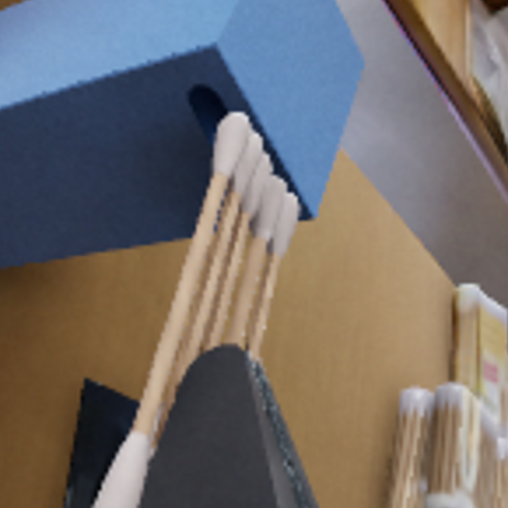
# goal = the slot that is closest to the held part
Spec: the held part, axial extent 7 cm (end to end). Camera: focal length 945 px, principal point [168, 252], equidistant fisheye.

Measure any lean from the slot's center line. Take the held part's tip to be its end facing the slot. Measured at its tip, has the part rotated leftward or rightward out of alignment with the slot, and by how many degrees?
Leftward, 4°

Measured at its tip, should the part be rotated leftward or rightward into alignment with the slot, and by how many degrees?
Rightward, 4°

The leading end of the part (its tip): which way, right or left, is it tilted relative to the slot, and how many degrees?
Left, 4°

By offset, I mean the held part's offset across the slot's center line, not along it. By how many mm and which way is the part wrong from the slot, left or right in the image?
6.3 mm right

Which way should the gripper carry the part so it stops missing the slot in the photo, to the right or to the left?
It should carry it to the left.

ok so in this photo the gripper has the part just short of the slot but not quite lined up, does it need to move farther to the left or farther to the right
farther to the left

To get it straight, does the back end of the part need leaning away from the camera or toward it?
Away from the camera

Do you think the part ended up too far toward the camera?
Yes

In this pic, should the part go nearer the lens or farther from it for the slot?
Farther

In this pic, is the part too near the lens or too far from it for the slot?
Too near
